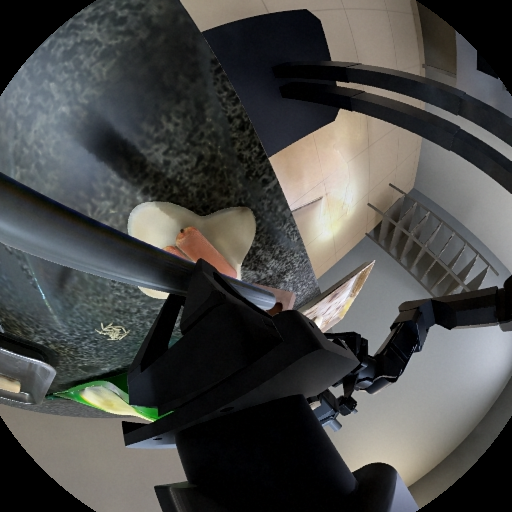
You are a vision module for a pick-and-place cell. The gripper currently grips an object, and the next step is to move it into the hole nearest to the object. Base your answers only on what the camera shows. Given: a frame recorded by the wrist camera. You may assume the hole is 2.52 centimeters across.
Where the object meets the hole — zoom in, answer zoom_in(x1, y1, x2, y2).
zoom_in(230, 250, 330, 350)
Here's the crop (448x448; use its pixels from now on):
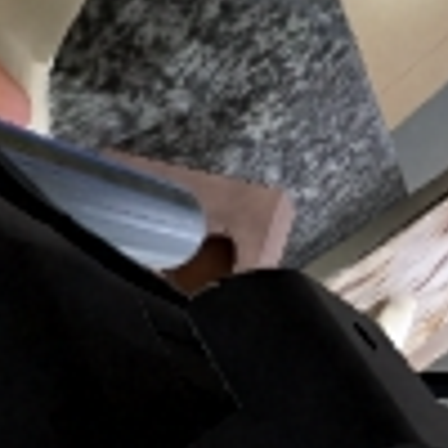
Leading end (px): (166, 225)
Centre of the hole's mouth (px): (197, 256)
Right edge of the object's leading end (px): (206, 220)
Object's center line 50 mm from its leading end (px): (85, 205)
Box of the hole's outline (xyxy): [159, 219, 236, 295]
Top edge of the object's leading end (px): (162, 184)
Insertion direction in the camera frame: [0.34, 0.49, 0.80]
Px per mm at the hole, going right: 3.1
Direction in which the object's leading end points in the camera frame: [0.42, 0.28, 0.86]

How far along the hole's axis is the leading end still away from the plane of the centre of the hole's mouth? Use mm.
Hard to tell at this size: roughly 27 to 58 mm. A closer look would help.
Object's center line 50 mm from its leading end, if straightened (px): (102, 159)

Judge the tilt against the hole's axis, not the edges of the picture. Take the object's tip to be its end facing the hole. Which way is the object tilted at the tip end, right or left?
Right

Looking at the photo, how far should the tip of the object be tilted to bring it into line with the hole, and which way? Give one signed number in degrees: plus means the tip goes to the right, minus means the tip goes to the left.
-5°

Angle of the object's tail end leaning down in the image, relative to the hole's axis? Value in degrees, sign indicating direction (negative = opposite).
+12

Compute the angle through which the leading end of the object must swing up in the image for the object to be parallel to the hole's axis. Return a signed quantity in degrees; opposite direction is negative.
-12

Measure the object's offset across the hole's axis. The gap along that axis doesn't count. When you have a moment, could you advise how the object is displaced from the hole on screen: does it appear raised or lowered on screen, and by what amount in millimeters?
Lowered, 3.0 mm

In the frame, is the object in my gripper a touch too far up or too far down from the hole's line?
down
